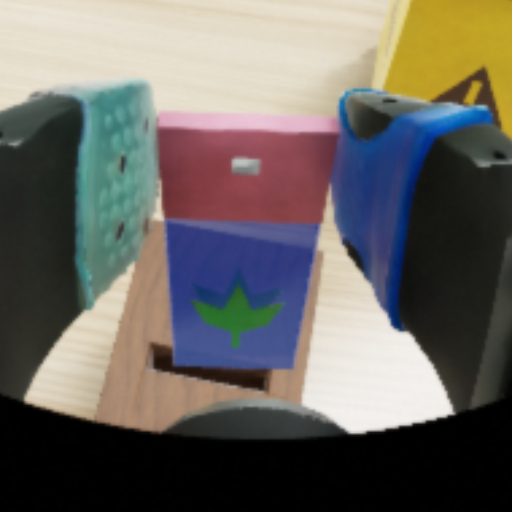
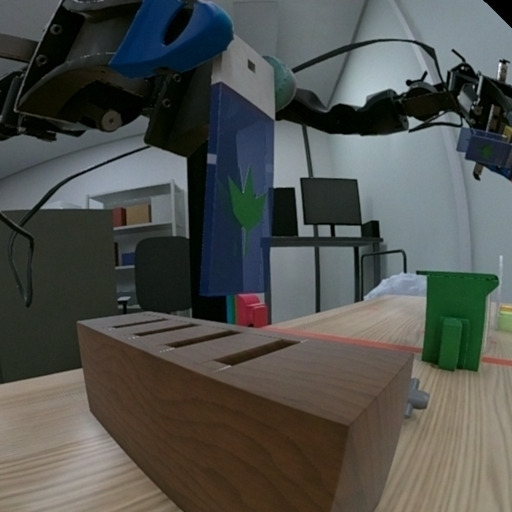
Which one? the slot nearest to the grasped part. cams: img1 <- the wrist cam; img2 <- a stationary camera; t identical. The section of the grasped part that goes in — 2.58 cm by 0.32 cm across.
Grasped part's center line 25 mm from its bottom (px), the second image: (243, 198)
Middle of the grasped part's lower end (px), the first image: (234, 361)
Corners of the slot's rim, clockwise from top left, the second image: (213, 359), (283, 339), (300, 342), (231, 365)
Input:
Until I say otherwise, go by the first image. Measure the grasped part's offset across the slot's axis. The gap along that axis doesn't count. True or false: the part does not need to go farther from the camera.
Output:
False
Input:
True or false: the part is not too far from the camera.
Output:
True
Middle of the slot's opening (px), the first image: (207, 368)
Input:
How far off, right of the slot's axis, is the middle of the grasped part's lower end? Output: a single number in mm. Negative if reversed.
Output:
6
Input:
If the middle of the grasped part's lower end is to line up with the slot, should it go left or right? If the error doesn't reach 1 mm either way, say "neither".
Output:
Left
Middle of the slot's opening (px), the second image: (261, 350)
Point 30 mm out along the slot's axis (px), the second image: (258, 239)
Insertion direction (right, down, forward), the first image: [-0.06, 0.54, 0.84]
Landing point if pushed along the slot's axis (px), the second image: (238, 352)
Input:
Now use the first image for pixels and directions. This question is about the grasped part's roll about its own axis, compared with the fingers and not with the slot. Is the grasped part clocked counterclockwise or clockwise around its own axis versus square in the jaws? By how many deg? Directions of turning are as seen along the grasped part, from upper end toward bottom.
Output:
0.2 deg clockwise
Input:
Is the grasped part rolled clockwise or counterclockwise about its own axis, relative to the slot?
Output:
Counterclockwise
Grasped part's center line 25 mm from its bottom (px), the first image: (237, 303)
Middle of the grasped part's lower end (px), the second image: (237, 294)
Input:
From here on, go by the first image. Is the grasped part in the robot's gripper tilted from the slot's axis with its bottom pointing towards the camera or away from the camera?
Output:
Towards
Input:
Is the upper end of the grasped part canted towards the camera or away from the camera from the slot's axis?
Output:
Away
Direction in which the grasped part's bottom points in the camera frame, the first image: [-0.02, 0.62, 0.78]
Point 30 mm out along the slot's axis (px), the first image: (213, 318)
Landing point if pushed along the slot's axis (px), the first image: (229, 385)
